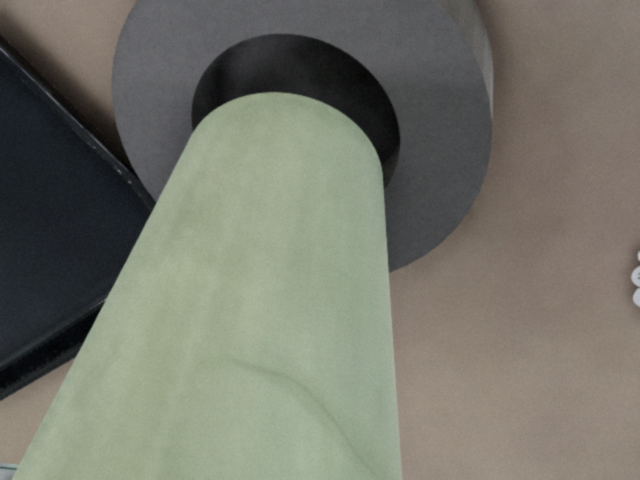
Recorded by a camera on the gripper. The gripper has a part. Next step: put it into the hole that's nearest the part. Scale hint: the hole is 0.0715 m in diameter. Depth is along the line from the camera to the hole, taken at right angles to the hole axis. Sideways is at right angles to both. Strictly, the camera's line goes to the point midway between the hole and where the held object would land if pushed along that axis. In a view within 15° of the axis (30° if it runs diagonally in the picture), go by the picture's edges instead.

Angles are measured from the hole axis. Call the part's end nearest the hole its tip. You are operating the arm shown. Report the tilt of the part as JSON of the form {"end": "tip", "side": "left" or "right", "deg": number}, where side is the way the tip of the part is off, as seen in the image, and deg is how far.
{"end": "tip", "side": "left", "deg": 9}
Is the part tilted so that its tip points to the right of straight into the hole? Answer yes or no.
no
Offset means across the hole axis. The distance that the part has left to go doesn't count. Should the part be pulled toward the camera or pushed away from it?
pulled
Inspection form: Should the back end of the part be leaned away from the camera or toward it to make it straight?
The back end should be leaned 4° toward the camera.
